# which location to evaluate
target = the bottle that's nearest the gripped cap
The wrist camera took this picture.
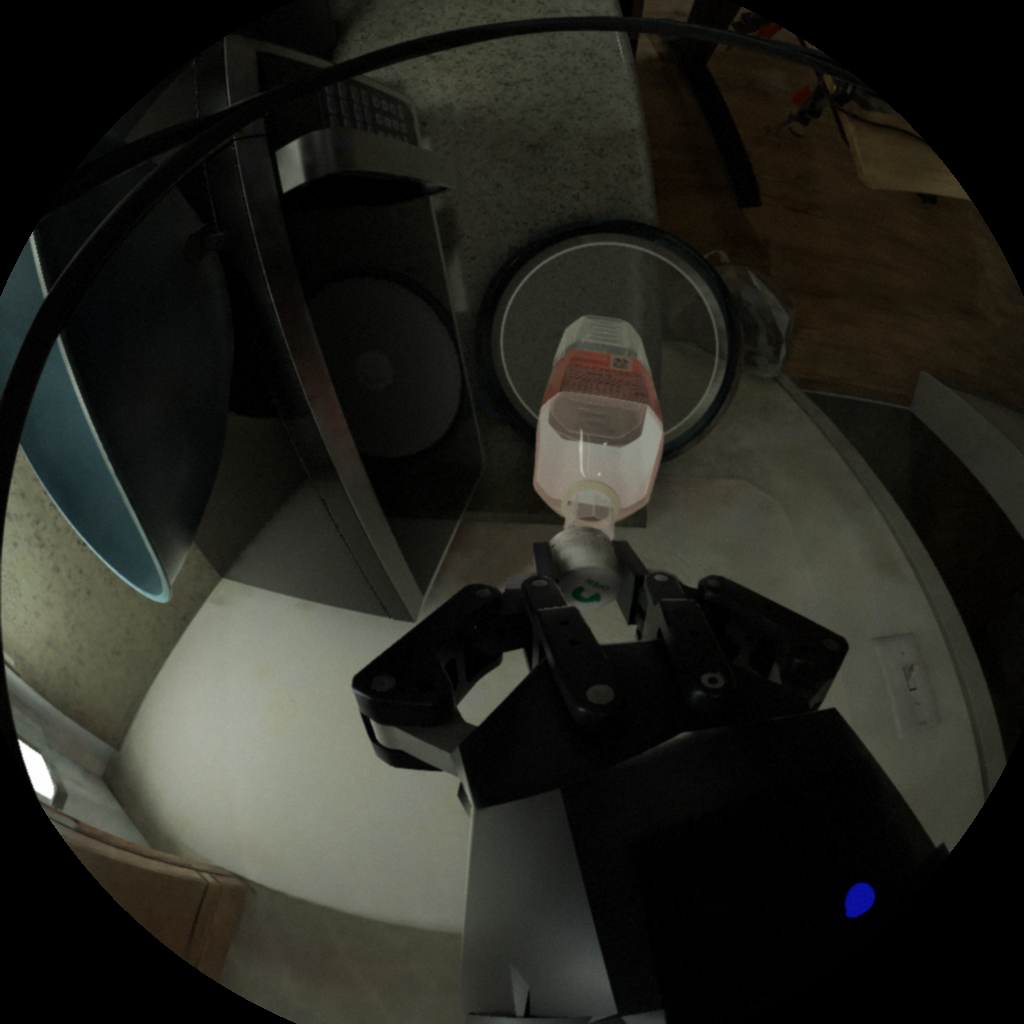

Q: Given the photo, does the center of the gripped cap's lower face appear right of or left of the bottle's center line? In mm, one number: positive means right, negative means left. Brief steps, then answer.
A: Leading end at (578, 552), bottle at (589, 533)
Gap along the axis ≈ 18.2 mm
Pushed straight on, it lands at (581, 525)
Its miss has a component of 8.5 px left
Scale that way ≈ 2.03 px/mm
Offset = 8.5 / 2.03 = 4.2 mm
Answer: -4.2
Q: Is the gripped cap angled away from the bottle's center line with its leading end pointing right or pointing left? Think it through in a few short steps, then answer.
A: Leading end at (578, 552)
20 mm back along its center line: (584, 585)
If it were straight, that would be at (573, 586)
The difference has a component of 10.7 px right
At about 2.4 px/mm, that's 10.7 / 2.4 = 4.5 mm
Its tail end leans asin(4.5 / 20) = 13° that way, so its leading end points left
Answer: Left
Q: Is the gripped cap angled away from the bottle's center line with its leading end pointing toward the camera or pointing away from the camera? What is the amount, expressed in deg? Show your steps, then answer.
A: Leading end at (578, 552)
20 mm back along its center line: (584, 585)
If it were straight, that would be at (573, 586)
The difference has a component of 1.8 px toward the camera
At about 1.49 px/mm, that's 1.8 / 1.49 = 1.2 mm
Its tail end leans asin(1.2 / 20) = 3° that way, so its leading end points away from the camera
Answer: Away, 3°
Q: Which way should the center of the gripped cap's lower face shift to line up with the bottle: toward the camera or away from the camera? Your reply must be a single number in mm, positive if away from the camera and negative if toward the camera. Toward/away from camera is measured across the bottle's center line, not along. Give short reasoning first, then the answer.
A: Leading end at (578, 552), bottle at (589, 533)
Gap along the axis ≈ 18.2 mm
Pushed straight on, it lands at (581, 525)
Its miss has a component of 7.3 px toward the camera
Scale that way ≈ 1.49 px/mm
Offset = 7.3 / 1.49 = 4.9 mm
Answer: 4.9
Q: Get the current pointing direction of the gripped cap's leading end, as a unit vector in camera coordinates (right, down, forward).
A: [-0.01, -0.61, 0.79]
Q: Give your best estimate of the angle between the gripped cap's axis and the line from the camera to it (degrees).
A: 45°
